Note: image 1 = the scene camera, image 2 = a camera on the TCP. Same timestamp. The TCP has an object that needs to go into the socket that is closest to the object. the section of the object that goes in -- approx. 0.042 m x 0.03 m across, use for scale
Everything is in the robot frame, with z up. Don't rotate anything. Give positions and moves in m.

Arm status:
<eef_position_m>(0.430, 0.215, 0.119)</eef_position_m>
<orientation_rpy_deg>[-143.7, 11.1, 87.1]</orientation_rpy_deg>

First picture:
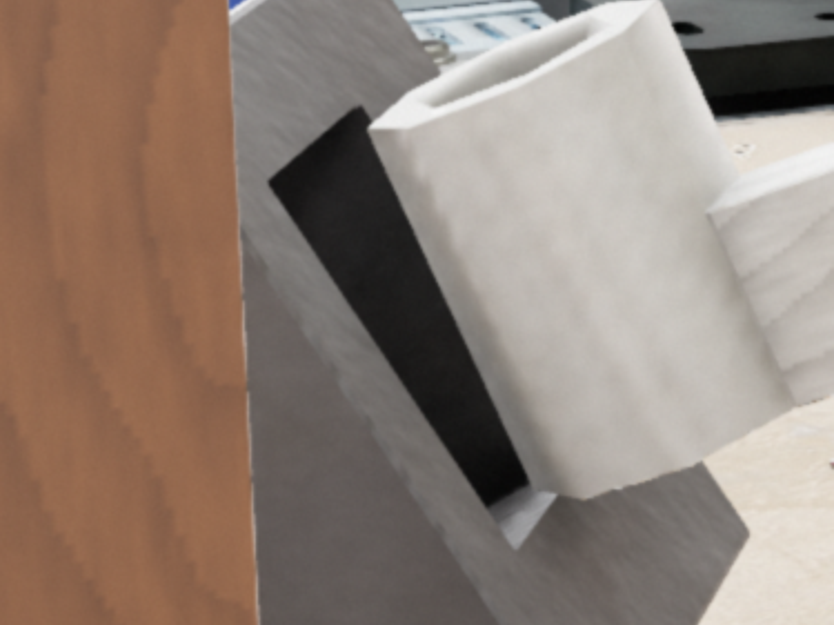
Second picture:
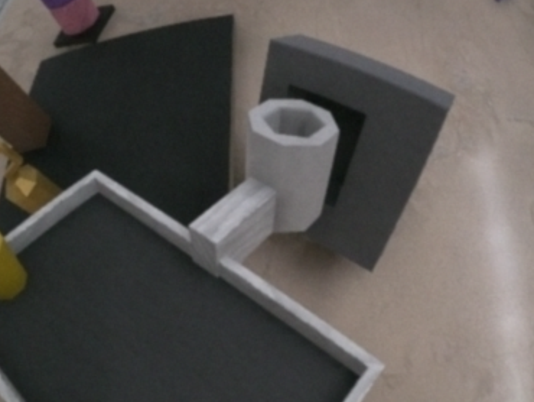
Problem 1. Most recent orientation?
[-143.7, 11.1, 87.1]

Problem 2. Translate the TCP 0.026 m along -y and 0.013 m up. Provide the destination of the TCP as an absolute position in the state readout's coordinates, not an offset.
(0.430, 0.189, 0.132)
